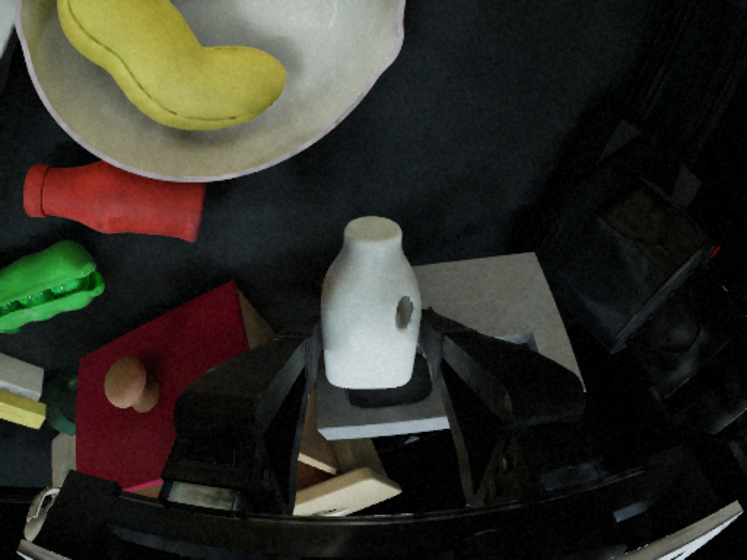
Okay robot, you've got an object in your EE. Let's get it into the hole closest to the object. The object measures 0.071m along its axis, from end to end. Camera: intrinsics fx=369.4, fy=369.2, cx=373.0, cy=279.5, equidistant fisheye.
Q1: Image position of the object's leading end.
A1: [368, 364]
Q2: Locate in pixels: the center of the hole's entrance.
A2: [387, 374]
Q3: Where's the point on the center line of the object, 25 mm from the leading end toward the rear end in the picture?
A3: [369, 325]
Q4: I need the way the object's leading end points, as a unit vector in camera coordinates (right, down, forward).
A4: [-0.03, 0.81, 0.59]
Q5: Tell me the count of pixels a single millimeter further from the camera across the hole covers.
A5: 1.8
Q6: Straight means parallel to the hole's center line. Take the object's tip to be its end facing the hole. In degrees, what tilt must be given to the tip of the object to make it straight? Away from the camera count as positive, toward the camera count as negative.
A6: +13°
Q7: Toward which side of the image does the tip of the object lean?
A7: Left
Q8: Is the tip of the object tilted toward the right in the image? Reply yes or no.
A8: no
